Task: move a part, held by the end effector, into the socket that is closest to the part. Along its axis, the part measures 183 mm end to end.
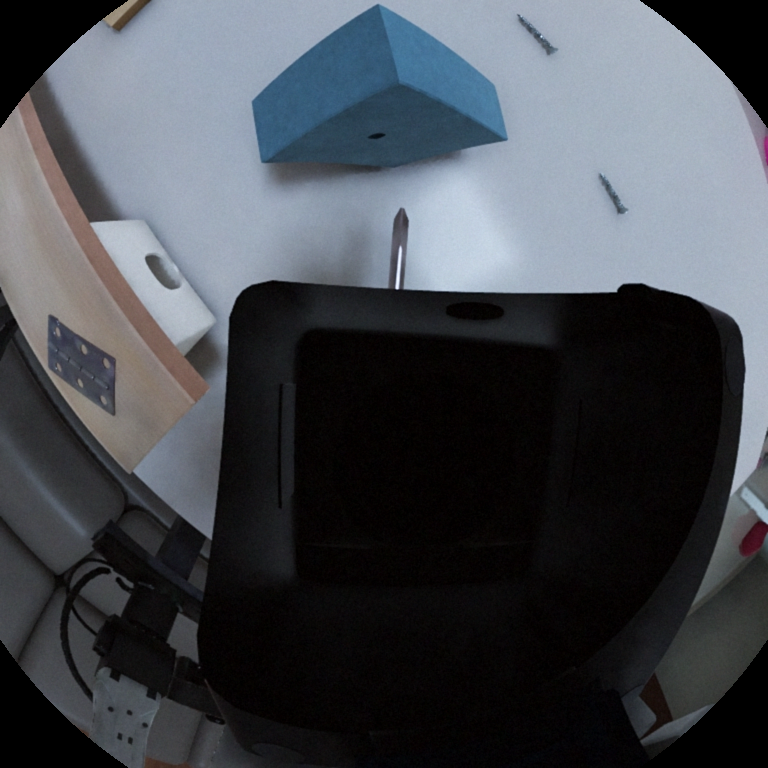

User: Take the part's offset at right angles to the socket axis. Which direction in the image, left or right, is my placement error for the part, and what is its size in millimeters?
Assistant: Right, 3.7 mm
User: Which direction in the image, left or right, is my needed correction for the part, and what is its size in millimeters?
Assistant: Left, 3.7 mm
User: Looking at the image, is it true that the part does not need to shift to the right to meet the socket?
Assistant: Yes
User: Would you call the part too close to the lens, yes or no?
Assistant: Yes
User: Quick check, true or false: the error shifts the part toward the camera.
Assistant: True
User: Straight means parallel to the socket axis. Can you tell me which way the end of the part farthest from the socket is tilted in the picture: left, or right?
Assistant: Left
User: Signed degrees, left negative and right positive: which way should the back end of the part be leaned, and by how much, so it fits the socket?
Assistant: +13.8°
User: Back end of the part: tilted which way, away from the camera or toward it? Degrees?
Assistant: Toward the camera, 7.8°
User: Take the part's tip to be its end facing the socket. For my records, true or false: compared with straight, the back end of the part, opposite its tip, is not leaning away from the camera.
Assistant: True
